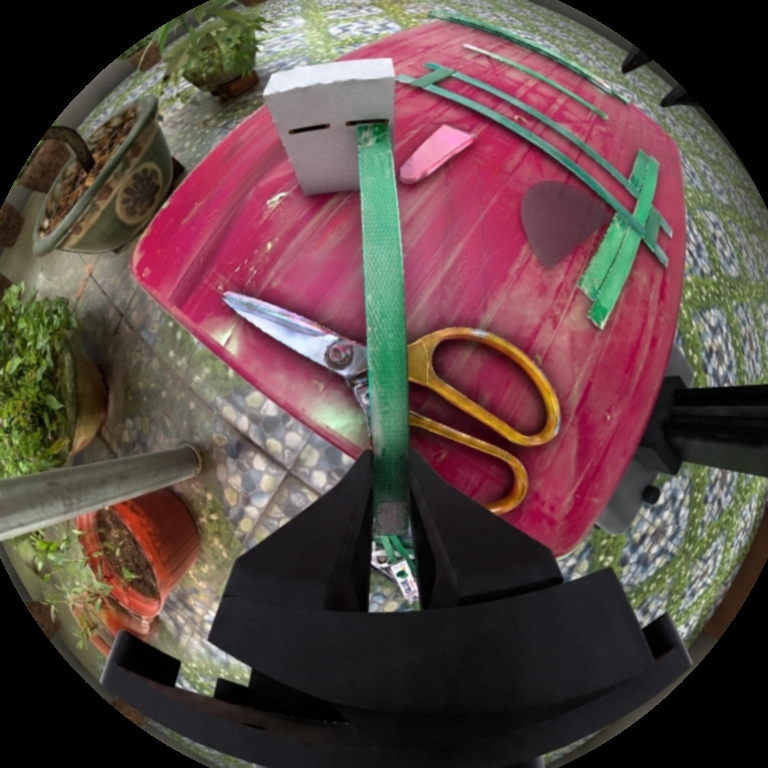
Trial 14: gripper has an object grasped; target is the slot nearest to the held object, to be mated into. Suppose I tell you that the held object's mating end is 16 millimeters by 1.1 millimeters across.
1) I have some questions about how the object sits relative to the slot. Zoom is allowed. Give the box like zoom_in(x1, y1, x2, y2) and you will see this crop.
zoom_in(350, 100, 450, 200)
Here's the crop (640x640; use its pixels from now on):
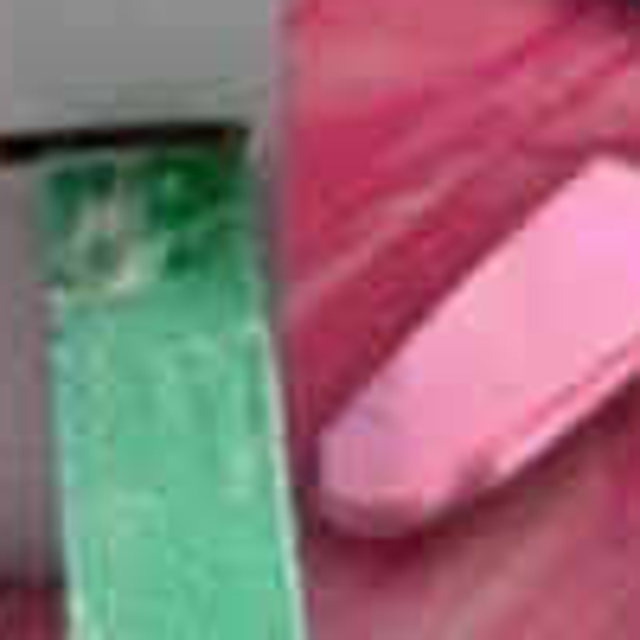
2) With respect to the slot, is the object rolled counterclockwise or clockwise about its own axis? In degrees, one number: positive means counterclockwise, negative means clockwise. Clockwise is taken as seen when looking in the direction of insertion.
-1.4
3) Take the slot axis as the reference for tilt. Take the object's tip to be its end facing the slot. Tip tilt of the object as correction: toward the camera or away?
As correction, the tip should be tilted 7.1° away from the camera.
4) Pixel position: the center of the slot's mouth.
(109,141)
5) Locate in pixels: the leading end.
(143,153)
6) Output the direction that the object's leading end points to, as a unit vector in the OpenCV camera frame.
[-0.05, -1.00, -0.08]
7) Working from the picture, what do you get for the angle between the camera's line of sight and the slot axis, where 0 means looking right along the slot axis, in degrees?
35.7°
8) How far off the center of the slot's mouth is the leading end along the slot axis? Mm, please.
1 mm
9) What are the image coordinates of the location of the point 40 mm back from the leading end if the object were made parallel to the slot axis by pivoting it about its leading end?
(157,480)
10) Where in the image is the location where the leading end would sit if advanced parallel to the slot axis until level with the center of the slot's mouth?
(142,144)
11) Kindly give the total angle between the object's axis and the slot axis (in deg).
7.1°
